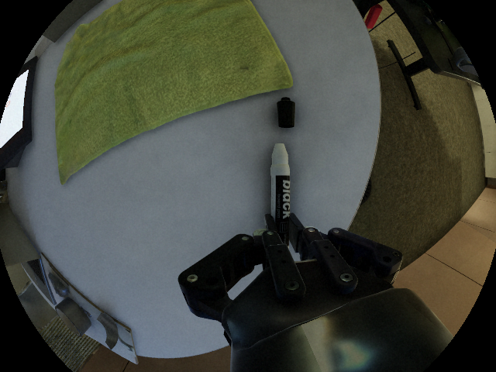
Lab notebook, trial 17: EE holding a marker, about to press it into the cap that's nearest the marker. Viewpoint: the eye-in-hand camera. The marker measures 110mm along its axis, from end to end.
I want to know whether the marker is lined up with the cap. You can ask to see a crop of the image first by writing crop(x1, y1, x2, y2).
crop(230, 90, 330, 190)
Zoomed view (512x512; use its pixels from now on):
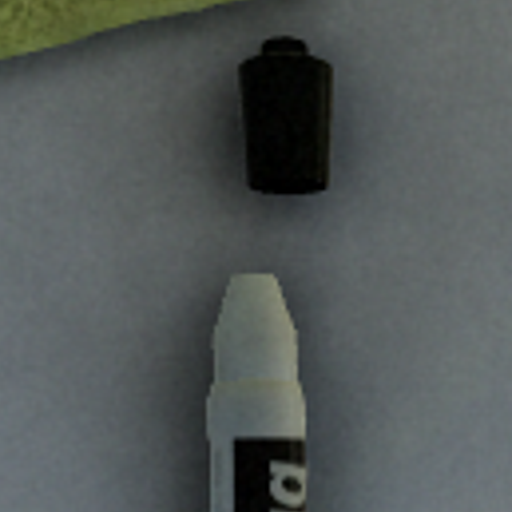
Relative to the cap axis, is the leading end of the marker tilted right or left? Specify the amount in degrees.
Left, 2°
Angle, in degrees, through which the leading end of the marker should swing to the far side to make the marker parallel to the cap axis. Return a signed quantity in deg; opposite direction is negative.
-5
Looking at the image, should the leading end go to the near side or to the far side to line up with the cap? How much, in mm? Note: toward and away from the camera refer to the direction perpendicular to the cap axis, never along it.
Unclear from this view: somewhere between 4 mm to the near side and 10 mm to the far side. I'd look again from closer, or from another side.
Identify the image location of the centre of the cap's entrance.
(287, 184)
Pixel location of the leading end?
(252, 278)
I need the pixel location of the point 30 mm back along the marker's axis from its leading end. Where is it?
(256, 448)
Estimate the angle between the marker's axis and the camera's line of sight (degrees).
78°
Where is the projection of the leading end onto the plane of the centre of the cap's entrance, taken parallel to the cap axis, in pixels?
(252, 179)
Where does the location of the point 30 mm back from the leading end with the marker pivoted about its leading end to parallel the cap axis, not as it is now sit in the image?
(250, 447)
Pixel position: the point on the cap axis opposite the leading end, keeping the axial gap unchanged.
(288, 281)
